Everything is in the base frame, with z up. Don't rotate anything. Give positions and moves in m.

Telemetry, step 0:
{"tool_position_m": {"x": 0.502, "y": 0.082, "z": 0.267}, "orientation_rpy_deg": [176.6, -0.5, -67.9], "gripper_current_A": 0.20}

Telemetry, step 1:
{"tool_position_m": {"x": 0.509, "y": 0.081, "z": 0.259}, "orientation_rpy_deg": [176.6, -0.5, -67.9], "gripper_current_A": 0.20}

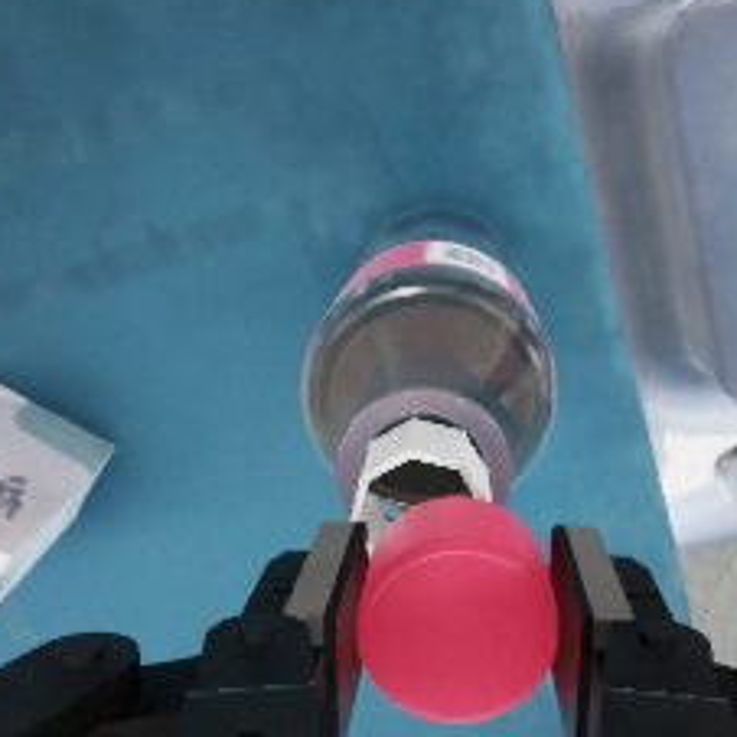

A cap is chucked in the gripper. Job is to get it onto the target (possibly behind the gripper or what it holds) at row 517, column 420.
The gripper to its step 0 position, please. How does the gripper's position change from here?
{"x": -0.007, "y": 0.001, "z": 0.008}
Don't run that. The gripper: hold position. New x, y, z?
{"x": 0.509, "y": 0.081, "z": 0.259}
